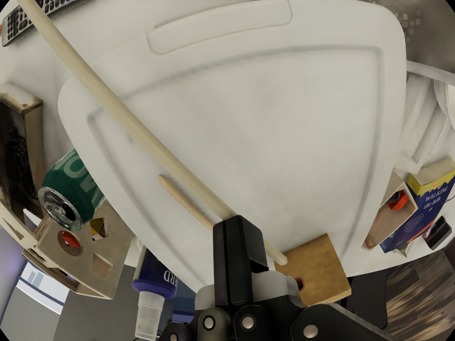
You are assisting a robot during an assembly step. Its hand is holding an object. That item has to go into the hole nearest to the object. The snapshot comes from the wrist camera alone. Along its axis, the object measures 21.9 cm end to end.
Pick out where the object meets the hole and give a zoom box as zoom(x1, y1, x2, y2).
zoom(240, 230, 340, 330)
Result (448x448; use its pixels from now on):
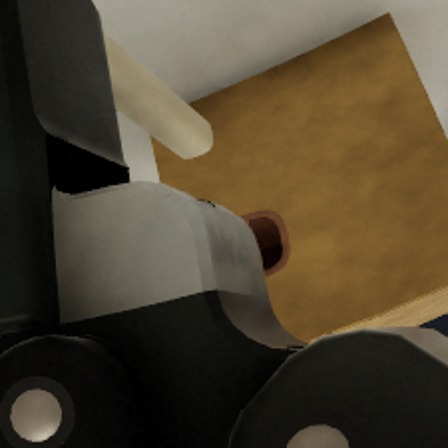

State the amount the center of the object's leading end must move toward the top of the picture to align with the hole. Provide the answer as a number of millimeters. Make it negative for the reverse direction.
-10

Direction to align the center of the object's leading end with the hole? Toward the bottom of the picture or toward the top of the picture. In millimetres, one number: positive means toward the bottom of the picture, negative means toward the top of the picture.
+10

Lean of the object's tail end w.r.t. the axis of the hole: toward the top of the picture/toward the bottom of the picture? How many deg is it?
Down, 3°

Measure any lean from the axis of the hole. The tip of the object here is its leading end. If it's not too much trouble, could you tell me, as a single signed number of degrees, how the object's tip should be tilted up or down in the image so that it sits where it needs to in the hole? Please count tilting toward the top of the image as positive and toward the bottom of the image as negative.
-3°

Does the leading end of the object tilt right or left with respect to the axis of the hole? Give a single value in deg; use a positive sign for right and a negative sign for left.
+4
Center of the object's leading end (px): (194, 139)
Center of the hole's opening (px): (252, 246)
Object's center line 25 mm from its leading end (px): (125, 83)
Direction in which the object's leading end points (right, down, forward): [0.58, 0.64, 0.50]
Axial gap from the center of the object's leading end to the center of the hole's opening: 29 mm
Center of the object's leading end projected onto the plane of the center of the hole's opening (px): (244, 194)
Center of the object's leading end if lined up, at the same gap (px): (203, 199)
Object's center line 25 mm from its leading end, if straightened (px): (135, 73)
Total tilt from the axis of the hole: 4°
